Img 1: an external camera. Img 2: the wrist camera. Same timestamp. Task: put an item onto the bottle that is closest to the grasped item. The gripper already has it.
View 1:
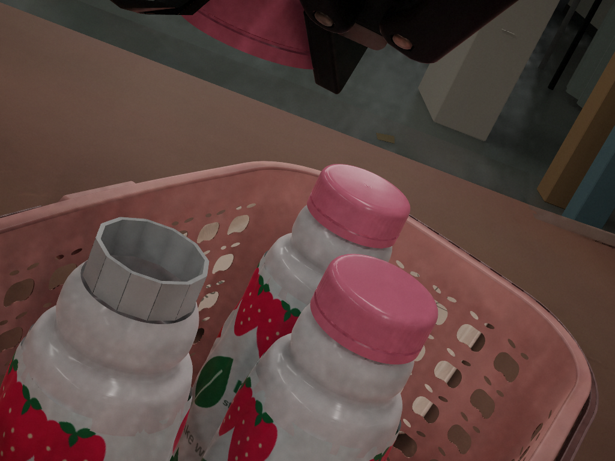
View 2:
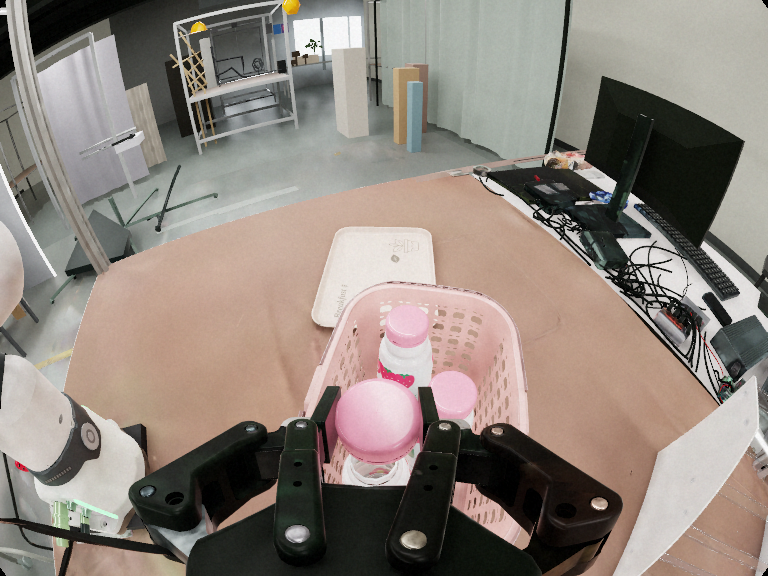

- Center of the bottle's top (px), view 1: [153, 249]
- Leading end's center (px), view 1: [252, 33]
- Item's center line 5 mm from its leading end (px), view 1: [259, 15]
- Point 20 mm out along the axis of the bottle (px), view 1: [176, 191]
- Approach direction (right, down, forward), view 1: [-0.38, 0.83, 0.41]
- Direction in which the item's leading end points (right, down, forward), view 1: [-0.37, 0.84, 0.39]
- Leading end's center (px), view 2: [379, 426]
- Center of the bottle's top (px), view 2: [373, 457]
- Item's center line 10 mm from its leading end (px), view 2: [378, 418]
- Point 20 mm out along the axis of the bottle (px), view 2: [371, 448]
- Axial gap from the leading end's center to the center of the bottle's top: 72.4 mm
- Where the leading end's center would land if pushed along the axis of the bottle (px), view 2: [382, 465]
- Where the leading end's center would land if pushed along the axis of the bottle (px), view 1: [161, 266]

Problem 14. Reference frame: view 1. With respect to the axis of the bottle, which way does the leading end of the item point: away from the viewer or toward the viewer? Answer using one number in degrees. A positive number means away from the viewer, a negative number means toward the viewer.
-1.0

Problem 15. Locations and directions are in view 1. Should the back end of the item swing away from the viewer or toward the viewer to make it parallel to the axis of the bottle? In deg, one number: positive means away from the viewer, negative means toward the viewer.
-1.0

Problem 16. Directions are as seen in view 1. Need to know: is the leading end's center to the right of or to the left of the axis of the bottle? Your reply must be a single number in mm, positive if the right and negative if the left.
+3.8

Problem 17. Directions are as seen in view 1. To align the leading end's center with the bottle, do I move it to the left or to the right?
Left

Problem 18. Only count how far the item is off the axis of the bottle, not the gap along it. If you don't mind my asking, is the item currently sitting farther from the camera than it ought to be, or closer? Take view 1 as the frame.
closer

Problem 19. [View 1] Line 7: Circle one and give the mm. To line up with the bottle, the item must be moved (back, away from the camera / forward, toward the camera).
Back, away from the camera, 8.0 mm
